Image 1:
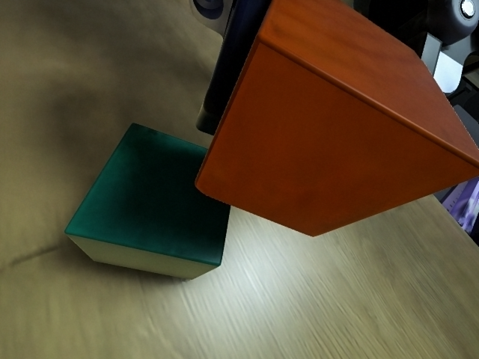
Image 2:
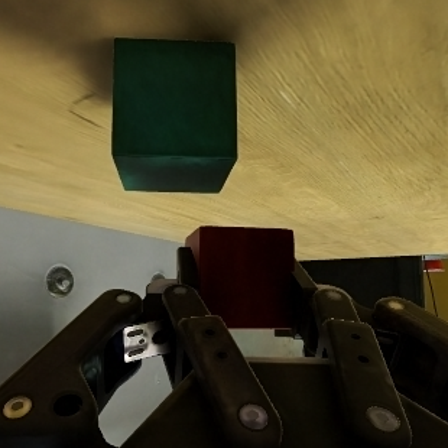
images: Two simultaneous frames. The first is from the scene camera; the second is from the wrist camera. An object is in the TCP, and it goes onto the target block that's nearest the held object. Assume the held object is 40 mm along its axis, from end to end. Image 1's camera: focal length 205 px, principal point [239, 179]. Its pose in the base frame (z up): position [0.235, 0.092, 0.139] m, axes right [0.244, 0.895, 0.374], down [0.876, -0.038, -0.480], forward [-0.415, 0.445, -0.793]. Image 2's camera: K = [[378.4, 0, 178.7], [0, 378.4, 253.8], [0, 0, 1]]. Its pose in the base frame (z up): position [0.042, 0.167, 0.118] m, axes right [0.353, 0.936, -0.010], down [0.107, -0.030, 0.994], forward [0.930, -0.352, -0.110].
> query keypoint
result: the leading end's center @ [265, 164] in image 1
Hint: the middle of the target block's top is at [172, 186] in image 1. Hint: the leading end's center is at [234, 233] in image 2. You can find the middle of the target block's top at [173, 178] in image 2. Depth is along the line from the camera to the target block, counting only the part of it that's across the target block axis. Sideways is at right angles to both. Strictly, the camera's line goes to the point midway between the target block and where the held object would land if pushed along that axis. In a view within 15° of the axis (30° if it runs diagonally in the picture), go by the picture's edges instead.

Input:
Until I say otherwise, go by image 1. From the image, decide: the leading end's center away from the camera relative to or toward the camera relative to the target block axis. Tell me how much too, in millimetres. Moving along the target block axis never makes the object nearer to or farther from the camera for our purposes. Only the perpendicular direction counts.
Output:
away, 11 mm

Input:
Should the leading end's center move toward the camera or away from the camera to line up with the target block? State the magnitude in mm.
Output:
toward, 11 mm

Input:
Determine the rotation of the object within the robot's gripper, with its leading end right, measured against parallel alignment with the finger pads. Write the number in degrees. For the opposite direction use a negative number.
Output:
-1

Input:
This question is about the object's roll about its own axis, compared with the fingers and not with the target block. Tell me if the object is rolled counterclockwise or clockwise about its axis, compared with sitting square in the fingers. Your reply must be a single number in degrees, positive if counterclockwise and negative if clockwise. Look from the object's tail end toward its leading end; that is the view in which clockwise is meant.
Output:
-6

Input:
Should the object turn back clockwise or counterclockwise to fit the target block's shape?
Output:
counterclockwise
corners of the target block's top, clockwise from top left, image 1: [131, 119], [239, 158], [221, 267], [60, 232]
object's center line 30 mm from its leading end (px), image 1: [331, 90]
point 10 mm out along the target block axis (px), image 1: [175, 173]
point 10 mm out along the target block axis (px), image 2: [173, 199]
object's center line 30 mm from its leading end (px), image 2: [234, 302]
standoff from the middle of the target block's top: 26 mm
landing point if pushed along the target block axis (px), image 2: [233, 176]
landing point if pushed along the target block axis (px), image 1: [237, 196]
